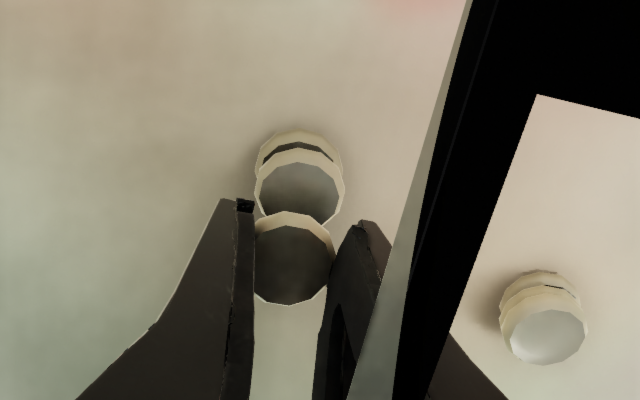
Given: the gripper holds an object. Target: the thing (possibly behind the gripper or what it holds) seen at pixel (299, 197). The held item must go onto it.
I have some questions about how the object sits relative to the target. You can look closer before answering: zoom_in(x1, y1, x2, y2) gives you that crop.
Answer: zoom_in(120, 120, 350, 350)
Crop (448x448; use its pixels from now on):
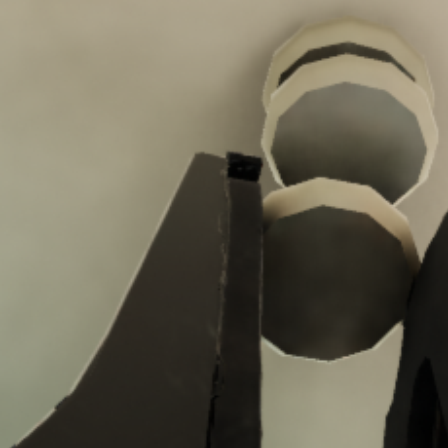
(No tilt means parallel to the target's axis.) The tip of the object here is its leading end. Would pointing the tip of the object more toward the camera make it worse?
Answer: No
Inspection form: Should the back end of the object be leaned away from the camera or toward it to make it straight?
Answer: The back end should be leaned 10° away from the camera.
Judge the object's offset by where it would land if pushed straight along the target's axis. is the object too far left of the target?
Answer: yes
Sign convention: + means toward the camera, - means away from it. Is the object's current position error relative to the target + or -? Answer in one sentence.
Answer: The error is -.
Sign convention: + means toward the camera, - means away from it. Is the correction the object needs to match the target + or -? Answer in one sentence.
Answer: The correction is +.
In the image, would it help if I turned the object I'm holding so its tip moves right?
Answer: Yes
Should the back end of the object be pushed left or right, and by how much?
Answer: Left, 5°
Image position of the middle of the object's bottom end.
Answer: [323, 261]
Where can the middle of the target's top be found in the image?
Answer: [349, 150]
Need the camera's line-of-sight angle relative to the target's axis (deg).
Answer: 31 degrees
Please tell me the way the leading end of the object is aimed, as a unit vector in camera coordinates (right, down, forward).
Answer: [-0.09, -0.36, 0.93]
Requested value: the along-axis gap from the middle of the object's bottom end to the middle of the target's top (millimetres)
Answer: 12.5 mm
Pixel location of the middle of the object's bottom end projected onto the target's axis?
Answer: [343, 227]
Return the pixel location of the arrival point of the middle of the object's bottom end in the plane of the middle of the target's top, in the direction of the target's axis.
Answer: [330, 182]
